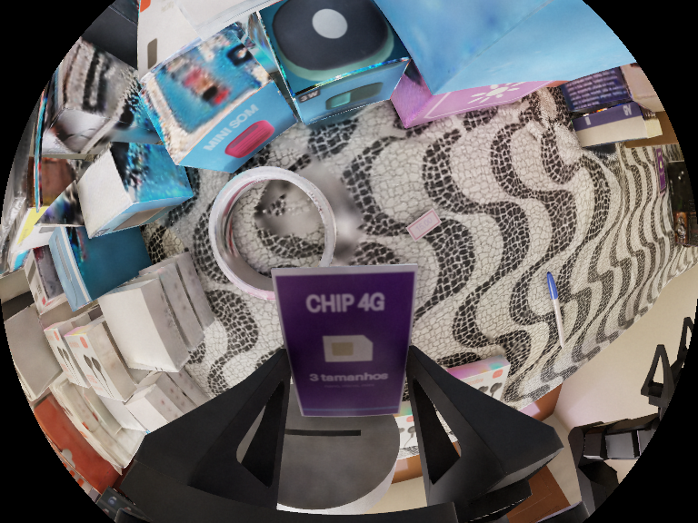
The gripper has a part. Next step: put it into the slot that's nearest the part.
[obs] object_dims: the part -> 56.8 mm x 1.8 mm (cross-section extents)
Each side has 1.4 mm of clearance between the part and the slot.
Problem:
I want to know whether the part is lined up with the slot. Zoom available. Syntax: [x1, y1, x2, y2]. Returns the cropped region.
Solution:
[170, 210, 450, 490]
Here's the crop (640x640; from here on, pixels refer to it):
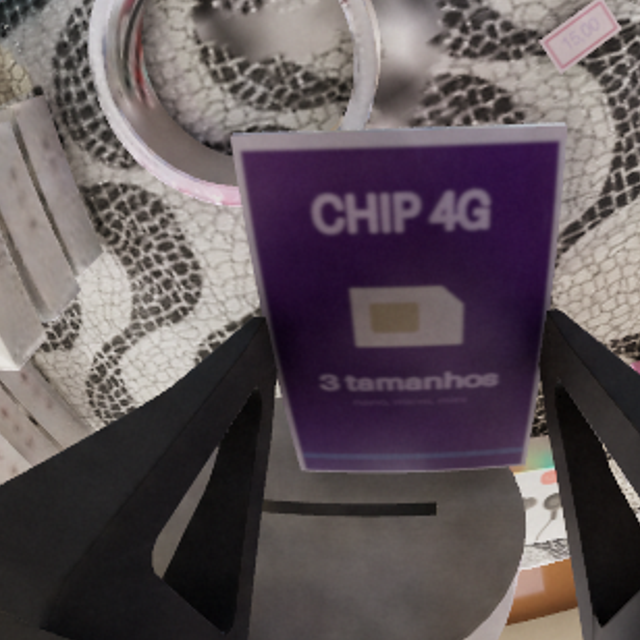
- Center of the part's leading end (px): [413, 469]
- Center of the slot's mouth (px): [327, 509]
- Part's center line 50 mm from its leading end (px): [406, 326]
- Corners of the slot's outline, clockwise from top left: [226, 496], [436, 502], [437, 515], [222, 508]
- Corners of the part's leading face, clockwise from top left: [303, 465], [522, 459], [524, 465], [302, 470]
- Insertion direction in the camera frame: [0.04, 0.97, 0.25]
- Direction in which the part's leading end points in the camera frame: [0.03, 0.95, 0.31]
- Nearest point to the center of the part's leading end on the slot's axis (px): [318, 471]
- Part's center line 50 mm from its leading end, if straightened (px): [404, 315]
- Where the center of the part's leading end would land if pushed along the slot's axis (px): [415, 507]

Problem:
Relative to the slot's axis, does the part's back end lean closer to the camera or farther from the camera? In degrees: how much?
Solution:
Closer, 4.0°

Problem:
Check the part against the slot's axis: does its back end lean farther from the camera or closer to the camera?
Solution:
Closer
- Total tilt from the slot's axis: 4.0°
